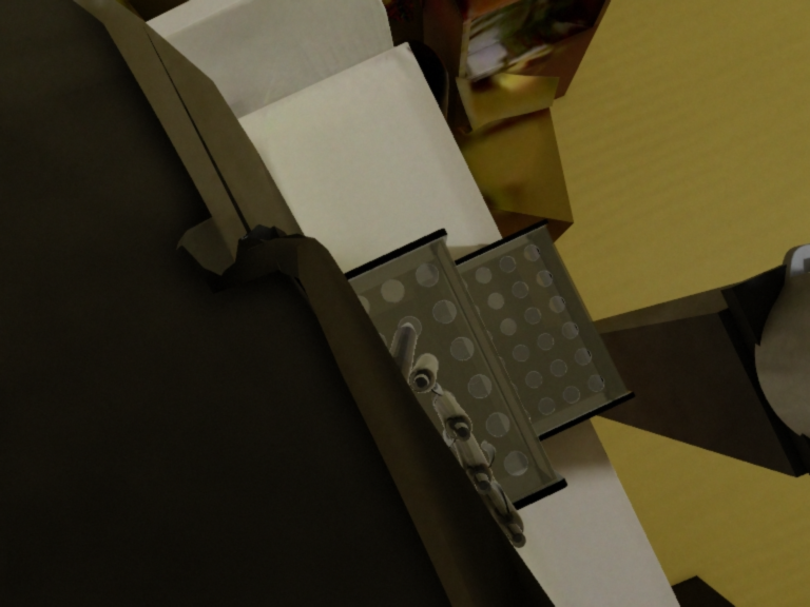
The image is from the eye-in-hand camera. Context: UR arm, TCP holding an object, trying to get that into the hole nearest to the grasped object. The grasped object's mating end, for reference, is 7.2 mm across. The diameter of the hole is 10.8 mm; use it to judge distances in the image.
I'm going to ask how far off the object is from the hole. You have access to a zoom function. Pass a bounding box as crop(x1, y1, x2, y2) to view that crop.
crop(350, 260, 460, 370)
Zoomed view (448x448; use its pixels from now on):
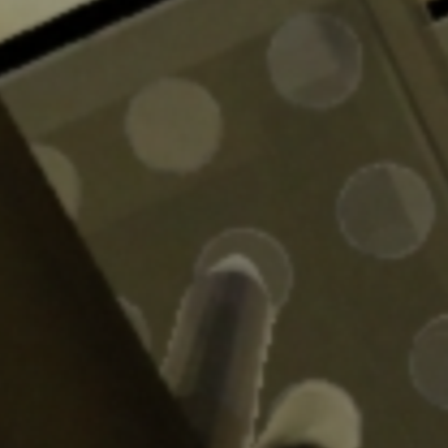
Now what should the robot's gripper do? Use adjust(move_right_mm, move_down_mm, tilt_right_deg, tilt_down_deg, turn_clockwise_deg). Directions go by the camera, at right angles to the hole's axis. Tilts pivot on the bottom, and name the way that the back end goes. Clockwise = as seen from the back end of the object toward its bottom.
adjust(0.3, 0.3, 2, -22, 0)
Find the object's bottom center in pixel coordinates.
x=238, y=268
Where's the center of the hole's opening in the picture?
x=243, y=275
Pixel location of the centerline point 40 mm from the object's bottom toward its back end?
x=208, y=389
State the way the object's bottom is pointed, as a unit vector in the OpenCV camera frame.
[0.08, -0.28, 0.96]
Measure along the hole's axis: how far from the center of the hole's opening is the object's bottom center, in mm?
Unclear when looking along the axis: probably 5 to 37 mm. A look from the side would settle it.
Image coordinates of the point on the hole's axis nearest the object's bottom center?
x=240, y=270
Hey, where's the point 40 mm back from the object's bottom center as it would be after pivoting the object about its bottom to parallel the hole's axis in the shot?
x=223, y=243
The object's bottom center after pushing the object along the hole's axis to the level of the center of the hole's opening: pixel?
x=241, y=273
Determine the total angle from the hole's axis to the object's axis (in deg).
22 degrees
